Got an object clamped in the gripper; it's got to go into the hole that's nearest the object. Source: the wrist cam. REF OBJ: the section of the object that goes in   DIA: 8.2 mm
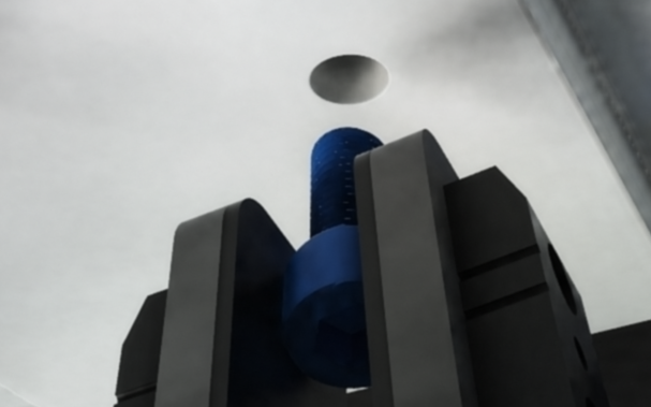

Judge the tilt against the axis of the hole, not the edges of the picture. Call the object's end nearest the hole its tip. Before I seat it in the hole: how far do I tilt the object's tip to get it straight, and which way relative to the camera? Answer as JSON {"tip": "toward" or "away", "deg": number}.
{"tip": "toward", "deg": 20}

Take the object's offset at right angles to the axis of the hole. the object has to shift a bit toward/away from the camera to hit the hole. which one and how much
away, 3.1 mm

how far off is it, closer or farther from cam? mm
closer, 3.1 mm

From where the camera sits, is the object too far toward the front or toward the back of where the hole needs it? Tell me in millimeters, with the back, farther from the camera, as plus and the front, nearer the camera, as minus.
-3.1 mm
